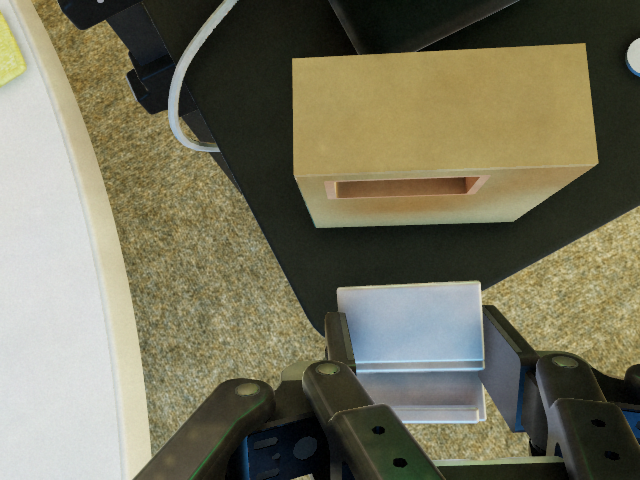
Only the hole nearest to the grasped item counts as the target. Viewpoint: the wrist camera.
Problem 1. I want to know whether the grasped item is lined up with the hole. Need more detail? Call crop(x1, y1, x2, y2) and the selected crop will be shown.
crop(190, 80, 570, 460)
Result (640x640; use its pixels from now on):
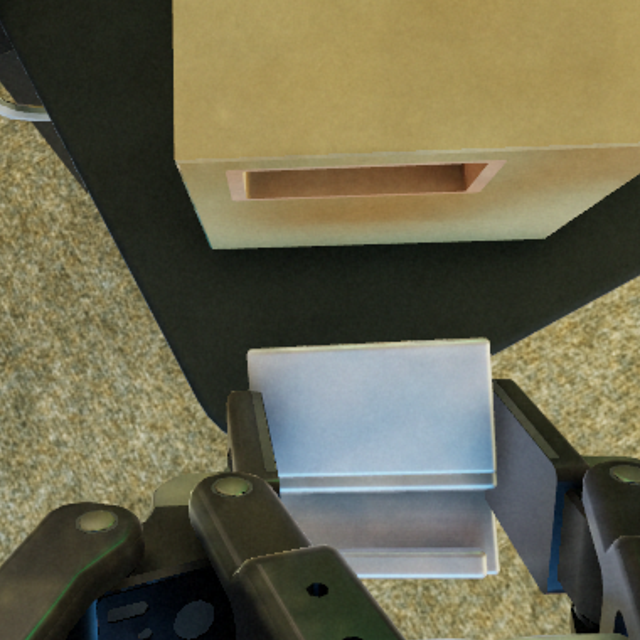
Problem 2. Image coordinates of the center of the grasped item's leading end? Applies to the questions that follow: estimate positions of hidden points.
(366, 346)
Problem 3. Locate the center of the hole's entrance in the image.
(359, 182)
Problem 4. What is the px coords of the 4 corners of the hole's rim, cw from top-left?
(242, 171), (489, 162), (465, 191), (246, 199)
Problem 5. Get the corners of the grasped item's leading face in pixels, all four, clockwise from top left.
(245, 348), (489, 336), (479, 345), (261, 355)
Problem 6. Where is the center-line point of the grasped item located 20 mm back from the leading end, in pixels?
(373, 454)
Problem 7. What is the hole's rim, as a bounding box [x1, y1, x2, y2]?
[242, 162, 489, 199]
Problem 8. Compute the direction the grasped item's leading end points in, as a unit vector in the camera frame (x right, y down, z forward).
[-0.03, -0.98, 0.17]
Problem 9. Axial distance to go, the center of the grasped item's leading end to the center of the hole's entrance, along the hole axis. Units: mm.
31.0 mm
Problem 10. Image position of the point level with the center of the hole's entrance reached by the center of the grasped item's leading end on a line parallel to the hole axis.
(359, 187)
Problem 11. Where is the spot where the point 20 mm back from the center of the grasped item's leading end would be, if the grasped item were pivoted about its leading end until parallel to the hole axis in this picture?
(371, 454)
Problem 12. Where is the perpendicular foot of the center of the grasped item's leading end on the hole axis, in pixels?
(367, 345)
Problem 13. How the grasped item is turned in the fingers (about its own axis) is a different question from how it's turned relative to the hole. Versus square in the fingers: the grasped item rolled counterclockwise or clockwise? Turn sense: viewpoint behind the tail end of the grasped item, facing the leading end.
counterclockwise
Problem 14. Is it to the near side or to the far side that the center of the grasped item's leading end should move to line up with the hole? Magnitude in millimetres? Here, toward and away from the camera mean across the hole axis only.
near side, 3.9 mm
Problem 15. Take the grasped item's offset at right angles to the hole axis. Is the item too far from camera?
Yes
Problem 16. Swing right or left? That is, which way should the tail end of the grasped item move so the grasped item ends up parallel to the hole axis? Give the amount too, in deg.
left, 1°
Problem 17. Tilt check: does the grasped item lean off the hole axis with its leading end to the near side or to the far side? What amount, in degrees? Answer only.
0°
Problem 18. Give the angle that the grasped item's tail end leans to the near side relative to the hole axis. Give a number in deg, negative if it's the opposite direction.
0
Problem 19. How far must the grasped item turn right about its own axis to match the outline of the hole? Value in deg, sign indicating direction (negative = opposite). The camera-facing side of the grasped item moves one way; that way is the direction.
7
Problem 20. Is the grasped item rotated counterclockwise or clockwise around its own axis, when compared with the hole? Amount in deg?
counterclockwise, 7°
